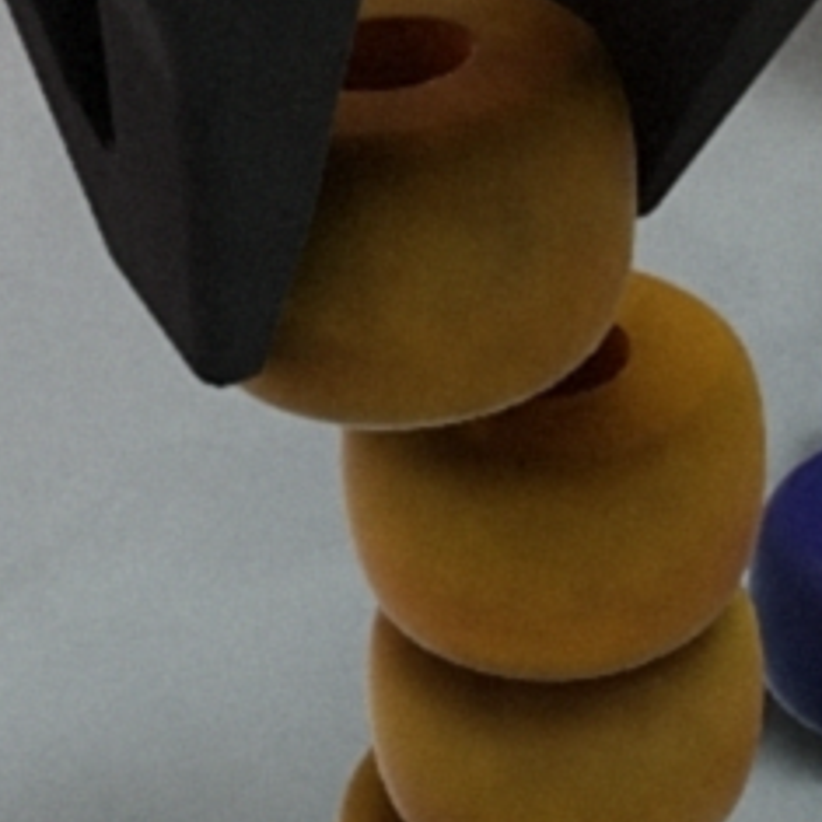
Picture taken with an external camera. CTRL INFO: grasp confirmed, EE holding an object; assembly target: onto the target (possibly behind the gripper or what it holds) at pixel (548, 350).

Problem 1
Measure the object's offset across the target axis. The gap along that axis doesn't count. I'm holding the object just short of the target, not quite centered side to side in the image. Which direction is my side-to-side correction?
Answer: Rightward.

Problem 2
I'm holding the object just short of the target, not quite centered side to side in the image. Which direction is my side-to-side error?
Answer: Leftward.

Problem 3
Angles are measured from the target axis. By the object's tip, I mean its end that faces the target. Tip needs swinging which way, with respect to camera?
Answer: Away from the camera.

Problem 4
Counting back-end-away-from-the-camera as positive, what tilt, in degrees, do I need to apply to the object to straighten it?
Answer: -3.0 degrees

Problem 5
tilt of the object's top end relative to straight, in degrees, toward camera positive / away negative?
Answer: -3.0°

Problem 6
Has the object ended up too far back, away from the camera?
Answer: No

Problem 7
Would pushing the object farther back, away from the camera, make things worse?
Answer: No
